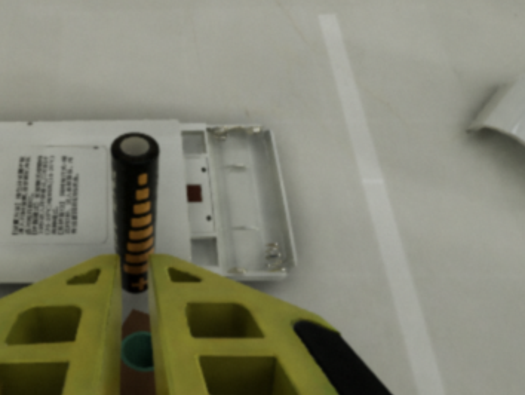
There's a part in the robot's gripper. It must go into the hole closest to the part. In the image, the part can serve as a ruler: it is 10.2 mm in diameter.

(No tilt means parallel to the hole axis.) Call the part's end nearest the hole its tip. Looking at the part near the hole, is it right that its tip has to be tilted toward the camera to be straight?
Yes

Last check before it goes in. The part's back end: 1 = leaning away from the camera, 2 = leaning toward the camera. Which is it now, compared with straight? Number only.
2

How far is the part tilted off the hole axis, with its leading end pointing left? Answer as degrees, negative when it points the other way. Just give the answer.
0.9
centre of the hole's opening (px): [144, 350]
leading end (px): [134, 278]
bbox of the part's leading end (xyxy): [115, 261, 153, 297]
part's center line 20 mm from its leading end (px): [134, 226]
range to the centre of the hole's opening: 12.8 cm
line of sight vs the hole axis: 48.7°
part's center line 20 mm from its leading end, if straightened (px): [133, 205]
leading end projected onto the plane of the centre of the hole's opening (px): [136, 350]
